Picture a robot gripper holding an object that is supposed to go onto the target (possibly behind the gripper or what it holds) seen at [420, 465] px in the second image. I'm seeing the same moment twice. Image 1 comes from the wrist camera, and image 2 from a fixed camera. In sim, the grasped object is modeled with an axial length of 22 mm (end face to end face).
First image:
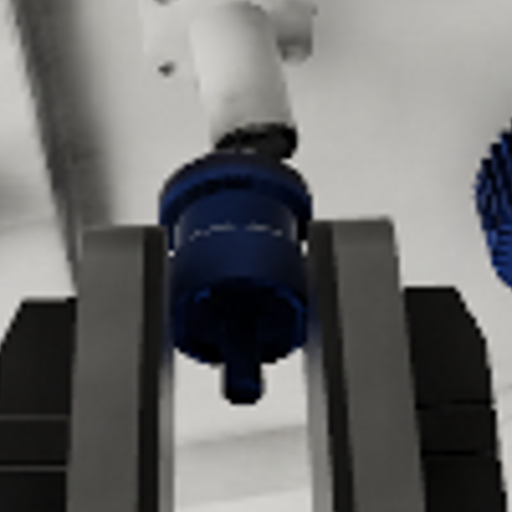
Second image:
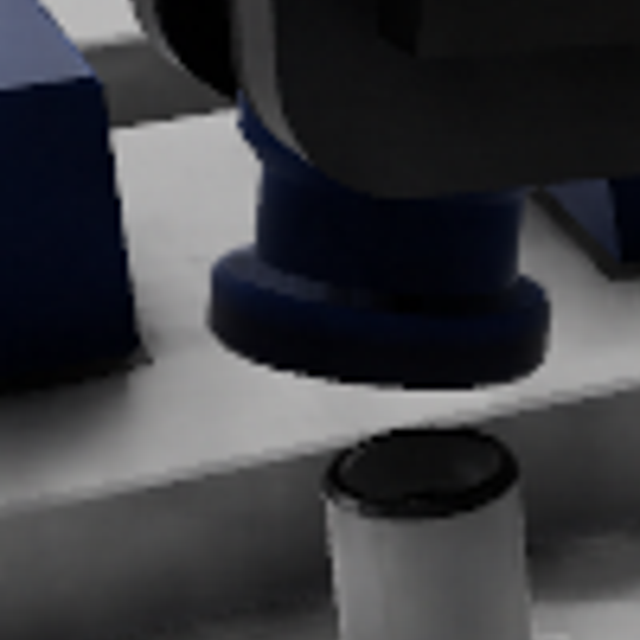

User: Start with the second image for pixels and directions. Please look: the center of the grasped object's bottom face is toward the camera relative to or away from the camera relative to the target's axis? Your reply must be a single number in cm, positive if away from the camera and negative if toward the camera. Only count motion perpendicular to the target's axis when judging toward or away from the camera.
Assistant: 0.27
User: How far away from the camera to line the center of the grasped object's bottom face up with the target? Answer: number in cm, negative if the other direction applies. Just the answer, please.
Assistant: -0.27
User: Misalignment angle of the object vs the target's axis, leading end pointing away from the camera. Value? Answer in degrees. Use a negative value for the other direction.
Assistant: -11
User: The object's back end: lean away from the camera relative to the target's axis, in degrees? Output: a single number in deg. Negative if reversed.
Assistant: 11
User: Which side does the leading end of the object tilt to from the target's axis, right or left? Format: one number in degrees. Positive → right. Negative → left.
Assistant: -11
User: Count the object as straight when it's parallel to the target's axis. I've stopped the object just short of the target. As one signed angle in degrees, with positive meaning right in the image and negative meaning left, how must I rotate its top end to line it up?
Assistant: -11°
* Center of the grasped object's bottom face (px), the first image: [234, 200]
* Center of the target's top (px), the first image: [256, 152]
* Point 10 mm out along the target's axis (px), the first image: [276, 245]
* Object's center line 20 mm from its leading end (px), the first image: [242, 377]
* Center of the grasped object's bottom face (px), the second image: [377, 349]
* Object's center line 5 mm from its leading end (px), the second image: [388, 237]
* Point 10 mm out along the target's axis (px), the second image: [399, 253]
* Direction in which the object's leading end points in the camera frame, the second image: [-0.15, 0.96, 0.24]
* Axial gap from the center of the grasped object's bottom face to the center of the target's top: 0.45 cm
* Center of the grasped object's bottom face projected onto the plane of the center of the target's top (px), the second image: [387, 441]
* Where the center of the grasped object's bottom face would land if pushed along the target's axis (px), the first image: [226, 159]
